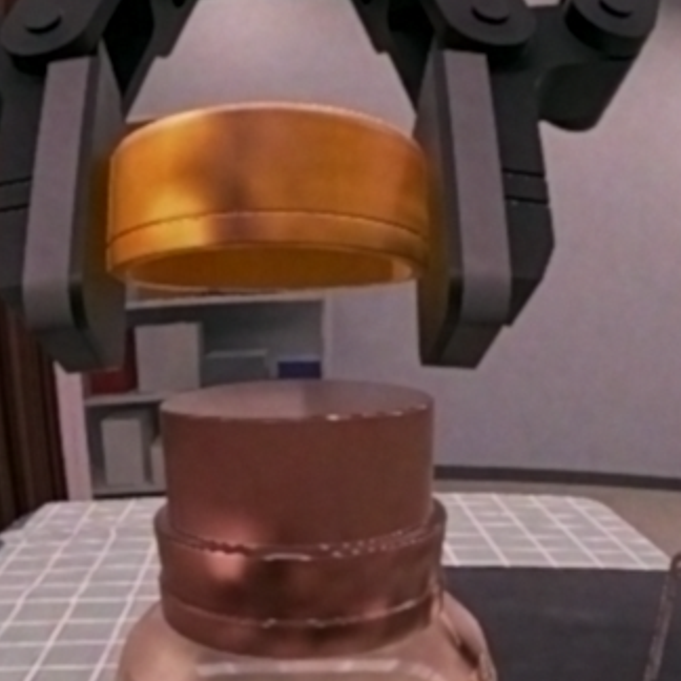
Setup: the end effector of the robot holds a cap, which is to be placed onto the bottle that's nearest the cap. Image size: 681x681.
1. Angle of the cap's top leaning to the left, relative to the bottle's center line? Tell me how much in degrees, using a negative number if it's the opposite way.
-1.0
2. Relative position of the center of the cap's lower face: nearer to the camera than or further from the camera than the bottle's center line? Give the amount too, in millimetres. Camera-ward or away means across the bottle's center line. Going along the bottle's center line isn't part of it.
3.0 mm further
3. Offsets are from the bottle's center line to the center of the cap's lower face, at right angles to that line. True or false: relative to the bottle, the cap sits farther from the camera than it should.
True
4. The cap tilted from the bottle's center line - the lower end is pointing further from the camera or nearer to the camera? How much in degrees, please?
7.7° nearer
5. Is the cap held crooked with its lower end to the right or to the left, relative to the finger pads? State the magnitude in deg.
0.3° left
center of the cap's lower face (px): (268, 271)
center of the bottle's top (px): (296, 393)
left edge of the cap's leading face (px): (111, 279)
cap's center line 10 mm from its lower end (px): (268, 197)
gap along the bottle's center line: 15.7 mm
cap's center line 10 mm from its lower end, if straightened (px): (266, 196)
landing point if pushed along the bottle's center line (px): (271, 391)
